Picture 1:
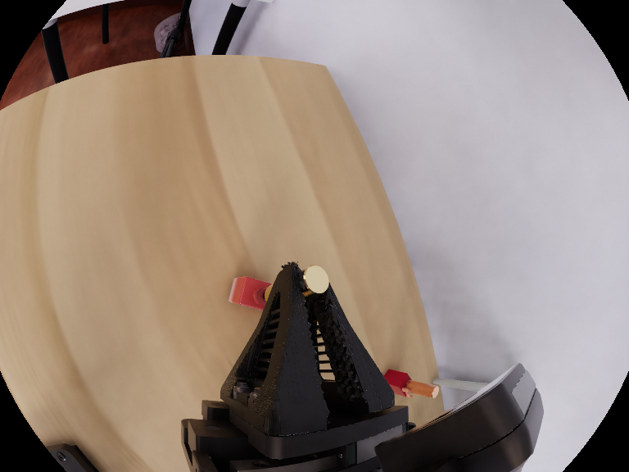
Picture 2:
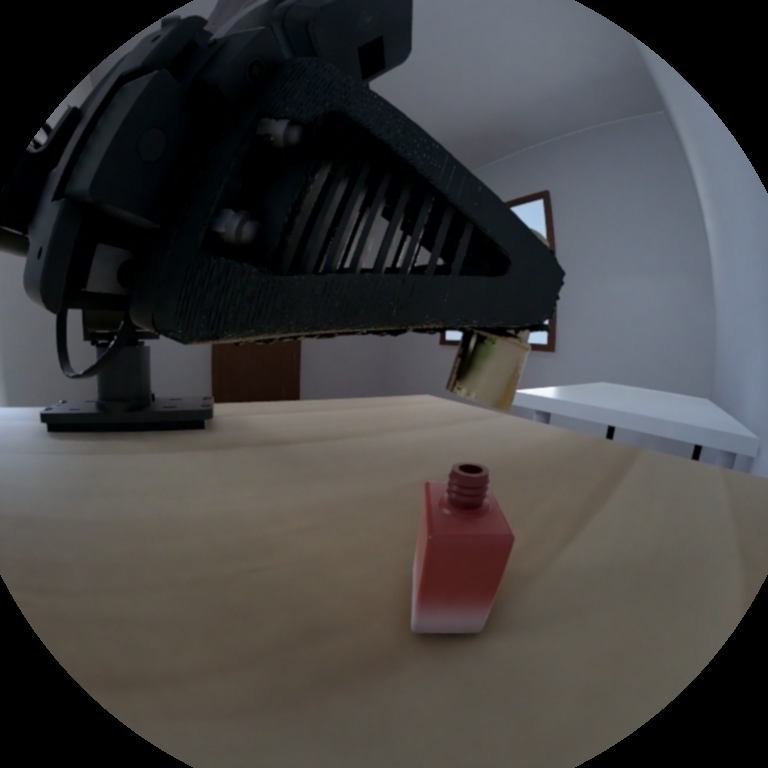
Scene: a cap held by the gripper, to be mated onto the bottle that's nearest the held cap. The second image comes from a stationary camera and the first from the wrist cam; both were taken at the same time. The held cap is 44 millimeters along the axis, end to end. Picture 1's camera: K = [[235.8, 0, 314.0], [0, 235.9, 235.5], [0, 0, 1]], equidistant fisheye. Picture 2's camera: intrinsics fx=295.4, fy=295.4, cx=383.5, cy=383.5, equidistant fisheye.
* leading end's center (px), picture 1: x=277, y=297
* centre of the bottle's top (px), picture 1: x=267, y=295
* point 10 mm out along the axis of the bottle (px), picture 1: x=272, y=296
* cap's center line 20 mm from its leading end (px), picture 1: x=292, y=290
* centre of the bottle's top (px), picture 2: x=470, y=468
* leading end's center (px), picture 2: x=477, y=398
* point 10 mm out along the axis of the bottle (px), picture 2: x=475, y=432
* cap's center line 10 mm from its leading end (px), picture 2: x=490, y=360
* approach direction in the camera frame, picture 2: [-0.05, 0.99, 0.12]
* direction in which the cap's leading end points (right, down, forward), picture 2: [-0.28, 0.95, 0.15]
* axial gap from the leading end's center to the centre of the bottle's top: 0.0187 m
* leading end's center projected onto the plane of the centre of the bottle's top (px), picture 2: x=469, y=468
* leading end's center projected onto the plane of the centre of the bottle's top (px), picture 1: x=266, y=296

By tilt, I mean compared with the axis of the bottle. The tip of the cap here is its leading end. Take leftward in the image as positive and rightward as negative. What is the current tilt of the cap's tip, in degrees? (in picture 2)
13°

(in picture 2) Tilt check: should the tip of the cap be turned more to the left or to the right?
right

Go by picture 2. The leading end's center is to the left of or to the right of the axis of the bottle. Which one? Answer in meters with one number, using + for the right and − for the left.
-0.0004

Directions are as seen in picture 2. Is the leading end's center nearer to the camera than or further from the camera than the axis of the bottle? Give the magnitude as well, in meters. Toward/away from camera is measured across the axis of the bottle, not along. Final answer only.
0.0001 m further
